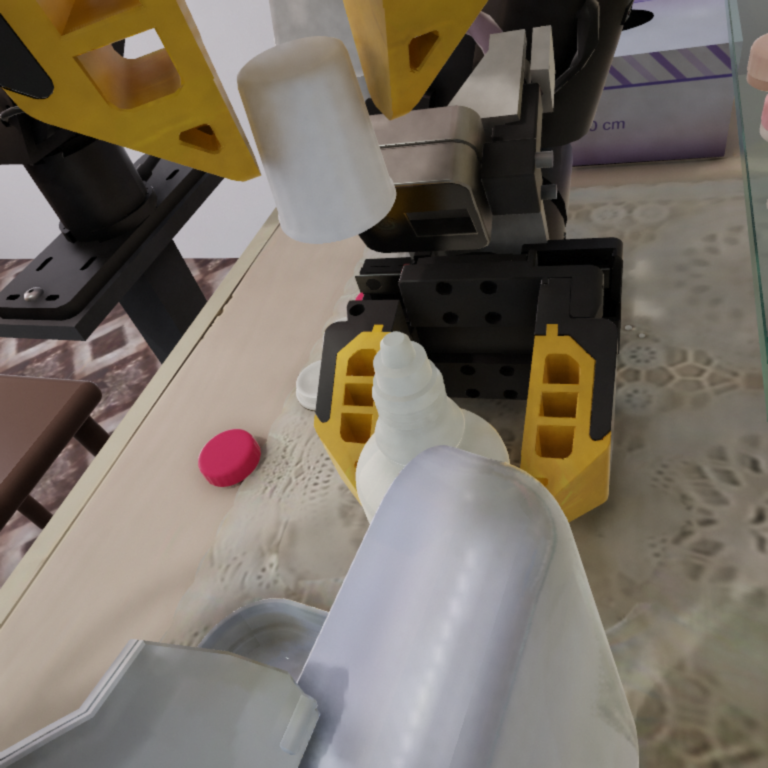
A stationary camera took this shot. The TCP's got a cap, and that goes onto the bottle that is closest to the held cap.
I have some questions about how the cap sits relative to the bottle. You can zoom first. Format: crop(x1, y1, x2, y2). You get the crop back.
crop(110, 0, 550, 440)
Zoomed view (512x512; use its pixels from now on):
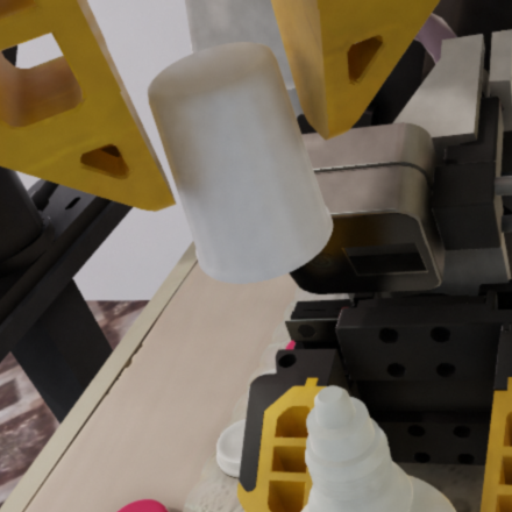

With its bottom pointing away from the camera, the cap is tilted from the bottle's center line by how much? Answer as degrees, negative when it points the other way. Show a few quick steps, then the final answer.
If it were straight, the cap would be seen about 62° from end-on
It's seen about 61° from end-on
Its top leans 62 - 61 = 1° toward the camera, so its bottom points away from the camera
Answer: 1

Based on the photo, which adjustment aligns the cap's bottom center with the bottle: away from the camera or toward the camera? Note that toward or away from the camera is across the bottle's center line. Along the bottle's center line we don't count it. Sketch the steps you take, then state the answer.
Bottom at (265, 242), bottle at (329, 394)
Gap along the axis ≈ 30.6 mm
Pushed straight on, it lands at (308, 372)
Its miss has a component of 27.1 px away from the camera
Scale that way ≈ 3.14 px/mm
Offset = 27.1 / 3.14 = 8.6 mm
Answer: Toward

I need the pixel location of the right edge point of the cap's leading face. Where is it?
(332, 220)

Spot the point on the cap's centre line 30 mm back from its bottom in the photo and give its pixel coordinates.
(208, 68)

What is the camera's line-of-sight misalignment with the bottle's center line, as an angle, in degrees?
50°

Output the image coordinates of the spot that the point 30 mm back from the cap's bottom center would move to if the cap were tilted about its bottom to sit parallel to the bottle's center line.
(208, 67)

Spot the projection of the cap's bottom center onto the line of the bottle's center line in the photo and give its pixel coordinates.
(289, 261)
